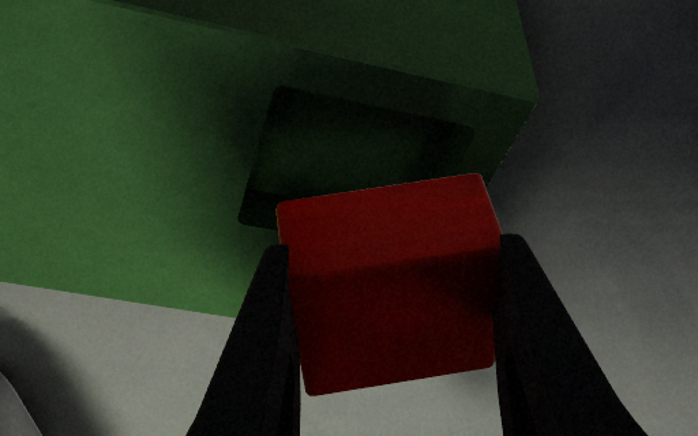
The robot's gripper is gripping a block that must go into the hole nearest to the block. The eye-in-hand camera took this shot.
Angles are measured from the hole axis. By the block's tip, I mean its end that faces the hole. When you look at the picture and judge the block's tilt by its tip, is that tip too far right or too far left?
The tip is too far left.

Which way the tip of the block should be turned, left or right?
It should be turned to the right.

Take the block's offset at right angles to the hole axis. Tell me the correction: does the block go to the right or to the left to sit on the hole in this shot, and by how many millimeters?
To the left, 5.1 millimeters

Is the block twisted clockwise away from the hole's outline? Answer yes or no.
No

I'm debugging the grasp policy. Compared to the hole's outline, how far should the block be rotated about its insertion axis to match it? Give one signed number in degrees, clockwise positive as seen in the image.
20°

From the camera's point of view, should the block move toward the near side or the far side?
Toward the near side.

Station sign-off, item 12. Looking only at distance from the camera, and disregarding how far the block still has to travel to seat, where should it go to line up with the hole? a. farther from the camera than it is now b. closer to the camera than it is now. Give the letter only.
b

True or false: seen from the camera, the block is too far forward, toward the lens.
False
